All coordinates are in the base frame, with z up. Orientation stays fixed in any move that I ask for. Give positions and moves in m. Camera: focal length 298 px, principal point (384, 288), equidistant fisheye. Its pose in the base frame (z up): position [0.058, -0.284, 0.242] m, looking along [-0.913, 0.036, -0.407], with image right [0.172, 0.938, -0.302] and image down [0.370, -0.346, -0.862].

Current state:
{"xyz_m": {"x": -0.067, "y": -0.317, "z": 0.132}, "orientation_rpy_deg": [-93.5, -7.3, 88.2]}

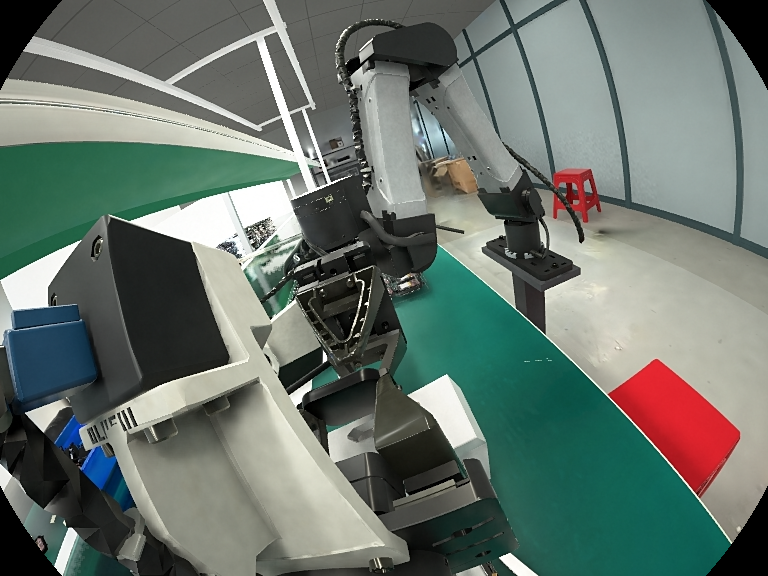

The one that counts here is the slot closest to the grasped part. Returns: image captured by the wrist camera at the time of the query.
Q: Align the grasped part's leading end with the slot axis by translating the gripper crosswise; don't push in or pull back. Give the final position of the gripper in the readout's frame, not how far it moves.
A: {"x": -0.066, "y": -0.319, "z": 0.131}
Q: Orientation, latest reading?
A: [-93.5, -7.3, 88.2]
